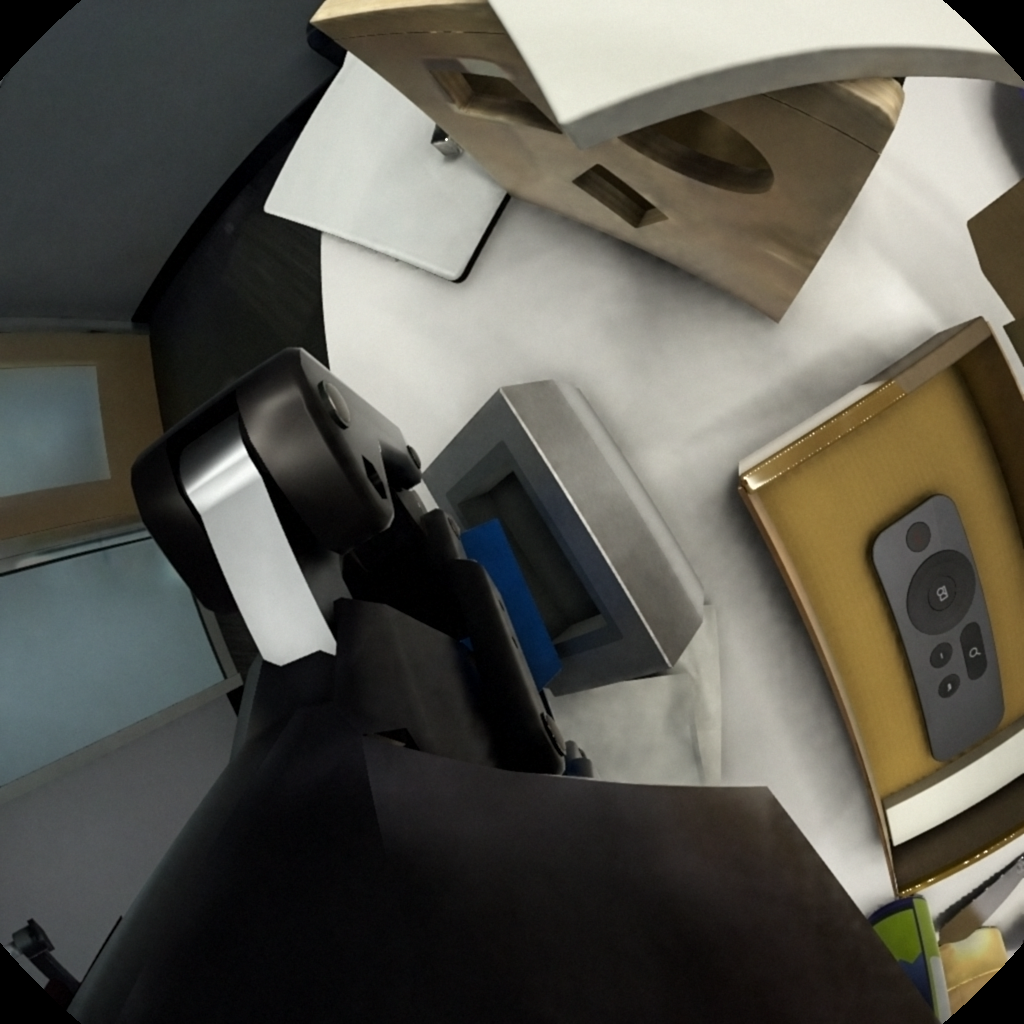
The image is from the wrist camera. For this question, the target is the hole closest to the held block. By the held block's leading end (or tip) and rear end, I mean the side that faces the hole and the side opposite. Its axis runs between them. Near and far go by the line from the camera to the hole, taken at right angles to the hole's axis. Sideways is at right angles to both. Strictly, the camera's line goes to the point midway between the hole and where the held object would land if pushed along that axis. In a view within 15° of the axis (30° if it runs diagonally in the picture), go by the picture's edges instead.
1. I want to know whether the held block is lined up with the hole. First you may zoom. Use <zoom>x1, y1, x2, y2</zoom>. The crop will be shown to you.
<zoom>360, 360, 810, 810</zoom>
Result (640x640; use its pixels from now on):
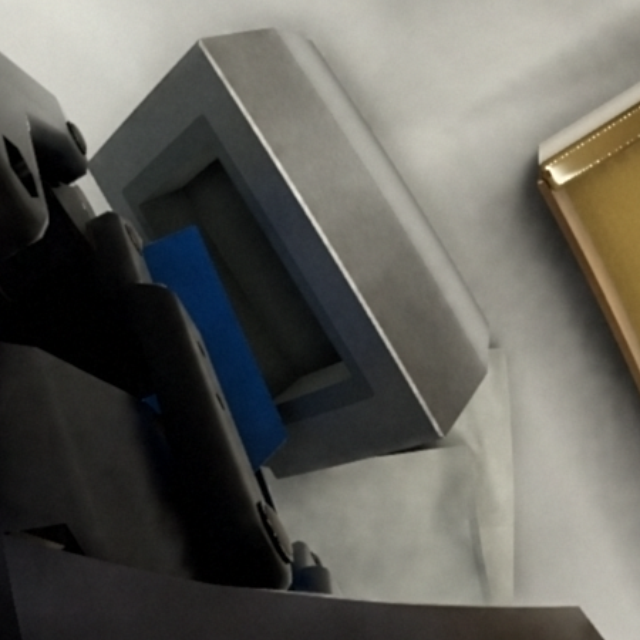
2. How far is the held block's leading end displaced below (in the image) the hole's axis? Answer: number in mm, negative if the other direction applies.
7.8
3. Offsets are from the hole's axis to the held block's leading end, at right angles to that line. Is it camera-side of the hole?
No.
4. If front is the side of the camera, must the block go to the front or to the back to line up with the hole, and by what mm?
To the front, 18.0 mm.
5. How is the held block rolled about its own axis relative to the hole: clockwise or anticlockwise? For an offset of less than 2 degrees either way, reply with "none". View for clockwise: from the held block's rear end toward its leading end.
clockwise
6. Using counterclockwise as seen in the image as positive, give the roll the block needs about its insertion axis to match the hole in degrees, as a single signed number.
9.9
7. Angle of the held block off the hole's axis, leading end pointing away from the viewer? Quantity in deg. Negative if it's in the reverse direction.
9.2
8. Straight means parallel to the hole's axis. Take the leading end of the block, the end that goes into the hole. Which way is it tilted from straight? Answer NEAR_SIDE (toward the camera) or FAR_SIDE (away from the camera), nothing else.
FAR_SIDE
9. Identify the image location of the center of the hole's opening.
[237, 285]
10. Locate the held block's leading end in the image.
[202, 345]
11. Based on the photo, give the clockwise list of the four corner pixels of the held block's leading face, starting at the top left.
[119, 256], [197, 223], [290, 437], [206, 449]
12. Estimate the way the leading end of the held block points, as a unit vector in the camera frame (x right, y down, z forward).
[0.53, -0.23, 0.81]
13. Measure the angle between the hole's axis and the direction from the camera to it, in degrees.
46.0
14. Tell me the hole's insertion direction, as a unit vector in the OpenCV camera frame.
[0.63, -0.30, 0.71]
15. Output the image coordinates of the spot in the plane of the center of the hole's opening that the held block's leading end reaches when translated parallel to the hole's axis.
[214, 337]
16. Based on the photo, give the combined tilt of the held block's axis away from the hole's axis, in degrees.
9.2
